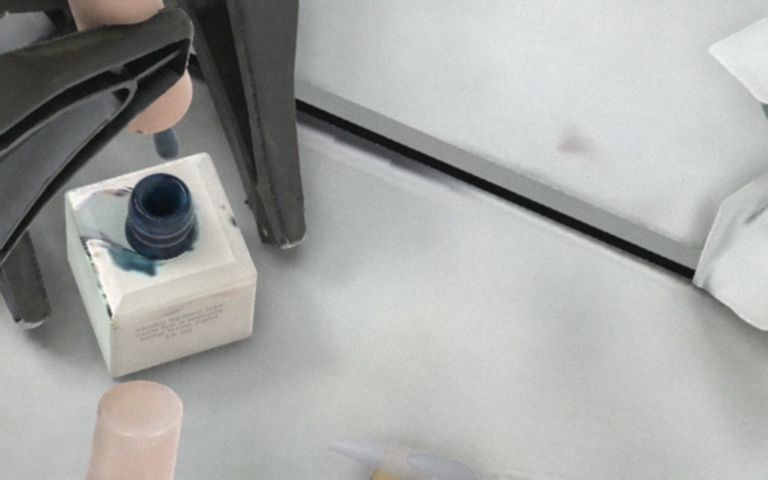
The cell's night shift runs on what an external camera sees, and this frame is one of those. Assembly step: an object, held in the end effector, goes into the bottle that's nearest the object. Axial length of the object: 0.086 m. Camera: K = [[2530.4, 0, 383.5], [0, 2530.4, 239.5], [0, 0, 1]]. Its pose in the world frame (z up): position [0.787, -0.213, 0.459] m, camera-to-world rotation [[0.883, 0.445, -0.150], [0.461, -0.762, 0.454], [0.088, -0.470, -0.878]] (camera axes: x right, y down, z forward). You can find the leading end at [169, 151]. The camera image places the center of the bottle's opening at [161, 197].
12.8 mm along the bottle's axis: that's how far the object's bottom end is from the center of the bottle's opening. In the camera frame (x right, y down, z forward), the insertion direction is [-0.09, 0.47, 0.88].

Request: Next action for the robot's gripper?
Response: Swing the object's back end 9 degrees right and 6 degrees farther from the camera, pivoting on its leading end. Move the object 1 mm left and 2 mm closer to the camera. Then slide it straight in.
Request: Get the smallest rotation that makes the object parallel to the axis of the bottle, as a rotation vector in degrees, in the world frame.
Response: [-10, 5, 0]
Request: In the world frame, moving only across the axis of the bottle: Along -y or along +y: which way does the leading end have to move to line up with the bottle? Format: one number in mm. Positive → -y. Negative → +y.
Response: +3
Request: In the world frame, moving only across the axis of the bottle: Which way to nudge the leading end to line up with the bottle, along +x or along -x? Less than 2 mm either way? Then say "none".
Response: none
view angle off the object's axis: 25 degrees
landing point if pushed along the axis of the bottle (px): [168, 186]
